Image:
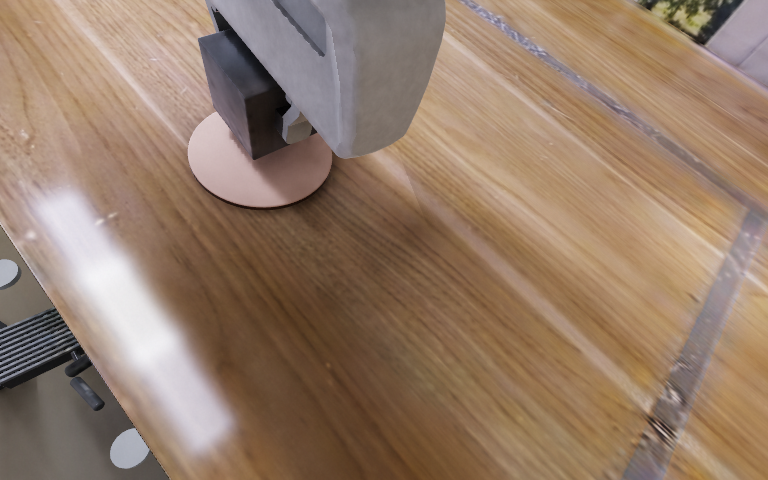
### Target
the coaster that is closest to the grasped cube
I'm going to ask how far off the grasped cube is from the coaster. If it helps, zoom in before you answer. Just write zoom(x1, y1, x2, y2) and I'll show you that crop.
zoom(140, 30, 460, 350)
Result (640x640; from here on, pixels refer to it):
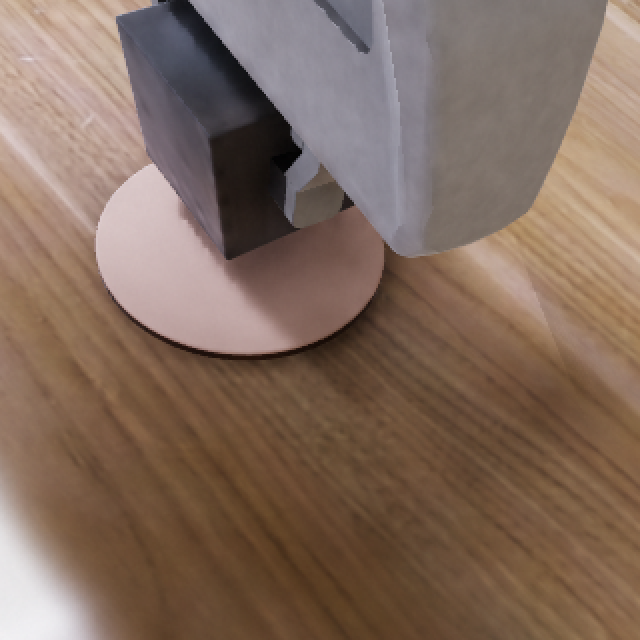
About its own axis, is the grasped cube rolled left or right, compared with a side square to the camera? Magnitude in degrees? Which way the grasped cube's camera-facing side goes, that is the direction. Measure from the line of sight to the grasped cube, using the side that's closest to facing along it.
Right, 28.2°
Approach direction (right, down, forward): [-0.21, 0.51, 0.84]
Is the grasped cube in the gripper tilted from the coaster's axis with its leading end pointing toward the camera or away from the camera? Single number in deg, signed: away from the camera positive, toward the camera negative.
3.6
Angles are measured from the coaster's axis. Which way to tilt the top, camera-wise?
Away from the camera.
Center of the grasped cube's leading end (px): (258, 178)
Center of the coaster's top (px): (246, 239)
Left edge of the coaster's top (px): (93, 237)
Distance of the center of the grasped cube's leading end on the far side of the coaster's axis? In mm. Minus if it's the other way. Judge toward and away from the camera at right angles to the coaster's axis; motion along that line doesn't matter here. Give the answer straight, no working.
13.7
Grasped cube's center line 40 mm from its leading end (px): (252, 84)
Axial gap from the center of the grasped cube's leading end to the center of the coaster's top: 16.1 mm
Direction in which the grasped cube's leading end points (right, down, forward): [-0.20, 0.45, 0.87]
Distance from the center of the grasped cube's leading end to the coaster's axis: 14.7 mm
